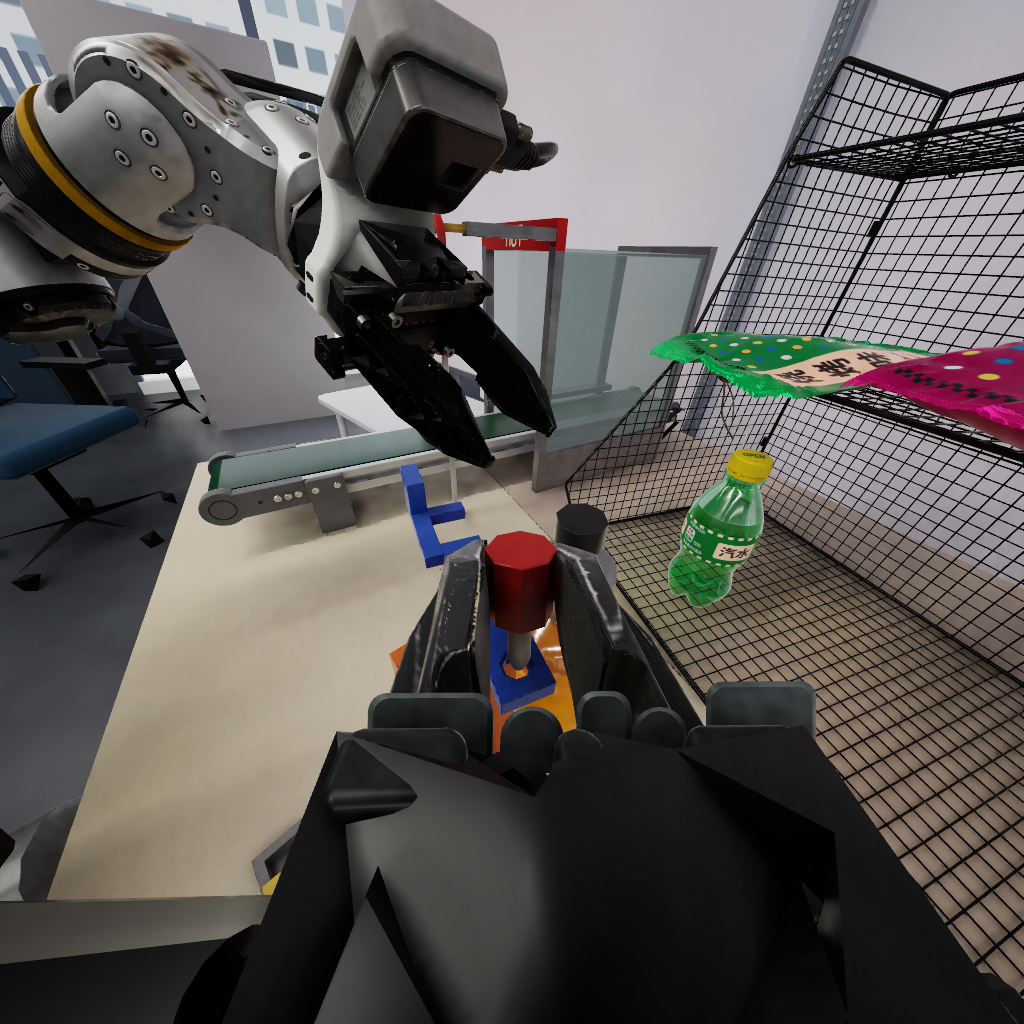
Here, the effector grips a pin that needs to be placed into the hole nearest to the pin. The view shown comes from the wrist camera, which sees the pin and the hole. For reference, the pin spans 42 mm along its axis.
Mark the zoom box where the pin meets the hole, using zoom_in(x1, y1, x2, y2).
zoom_in(460, 560, 600, 700)
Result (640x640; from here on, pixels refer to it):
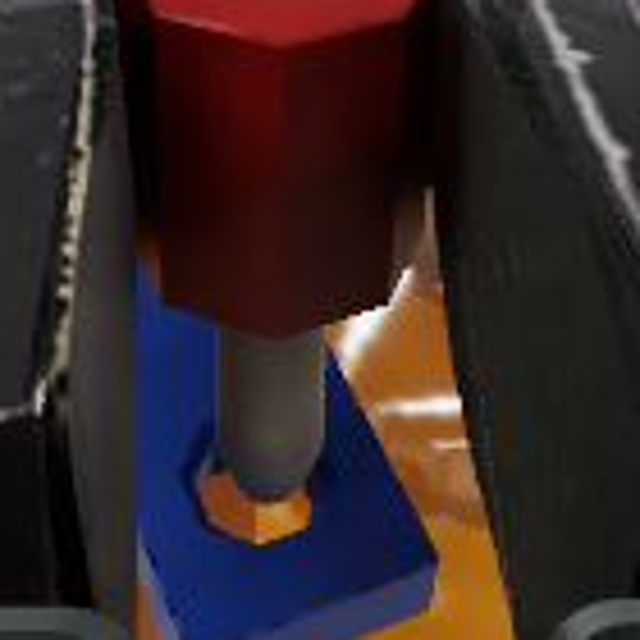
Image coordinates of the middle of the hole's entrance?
[258, 475]
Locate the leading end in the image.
[267, 482]
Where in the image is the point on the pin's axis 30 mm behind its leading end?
[275, 119]
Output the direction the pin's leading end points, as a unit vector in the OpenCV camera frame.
[-0.01, 0.90, 0.44]
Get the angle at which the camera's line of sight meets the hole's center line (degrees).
32 deg
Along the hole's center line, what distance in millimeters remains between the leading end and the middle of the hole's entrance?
2.7 mm
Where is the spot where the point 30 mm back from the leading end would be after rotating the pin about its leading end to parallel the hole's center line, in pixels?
[290, 179]
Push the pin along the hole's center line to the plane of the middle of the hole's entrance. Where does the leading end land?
[266, 504]
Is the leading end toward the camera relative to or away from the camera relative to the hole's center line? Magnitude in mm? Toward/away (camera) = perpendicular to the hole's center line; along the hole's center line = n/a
Toward, 2.1 mm
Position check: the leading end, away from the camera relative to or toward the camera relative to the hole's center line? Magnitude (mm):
Toward, 2.1 mm
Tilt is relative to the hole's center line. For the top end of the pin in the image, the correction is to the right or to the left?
right
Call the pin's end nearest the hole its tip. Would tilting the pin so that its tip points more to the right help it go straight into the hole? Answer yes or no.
no
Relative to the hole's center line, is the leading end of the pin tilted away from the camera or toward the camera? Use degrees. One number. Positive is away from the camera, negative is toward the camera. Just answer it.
-9
